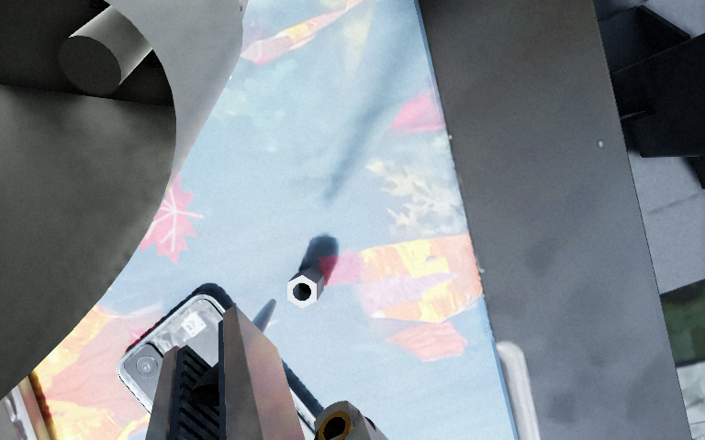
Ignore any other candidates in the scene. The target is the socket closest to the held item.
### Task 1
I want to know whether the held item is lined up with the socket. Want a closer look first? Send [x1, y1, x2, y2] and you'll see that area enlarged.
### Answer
[230, 250, 340, 360]
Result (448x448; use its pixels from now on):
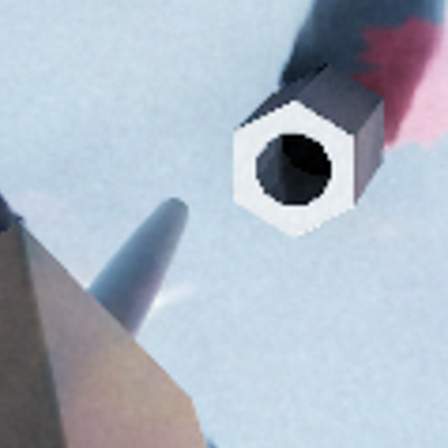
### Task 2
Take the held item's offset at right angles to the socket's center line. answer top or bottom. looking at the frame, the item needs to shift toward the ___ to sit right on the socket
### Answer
bottom
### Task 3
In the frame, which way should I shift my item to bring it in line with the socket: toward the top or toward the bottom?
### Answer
bottom
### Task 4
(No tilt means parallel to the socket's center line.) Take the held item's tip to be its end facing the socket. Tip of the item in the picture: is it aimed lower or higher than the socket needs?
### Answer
lower
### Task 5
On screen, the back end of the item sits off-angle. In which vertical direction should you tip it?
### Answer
Down
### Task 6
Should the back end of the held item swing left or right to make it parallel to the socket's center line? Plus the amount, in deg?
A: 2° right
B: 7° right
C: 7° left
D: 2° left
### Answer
C
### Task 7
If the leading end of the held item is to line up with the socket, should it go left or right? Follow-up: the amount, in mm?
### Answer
Right, 8.4 mm
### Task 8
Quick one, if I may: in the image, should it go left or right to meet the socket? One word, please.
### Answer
right
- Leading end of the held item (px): [173, 213]
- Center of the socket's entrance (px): [293, 169]
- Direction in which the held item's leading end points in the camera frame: [-0.02, -0.06, 1.00]
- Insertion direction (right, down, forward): [0.10, -0.11, 0.99]
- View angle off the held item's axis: 15°
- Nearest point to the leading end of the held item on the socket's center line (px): [249, 223]
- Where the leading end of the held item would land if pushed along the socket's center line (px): [224, 160]
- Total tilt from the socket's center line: 7°
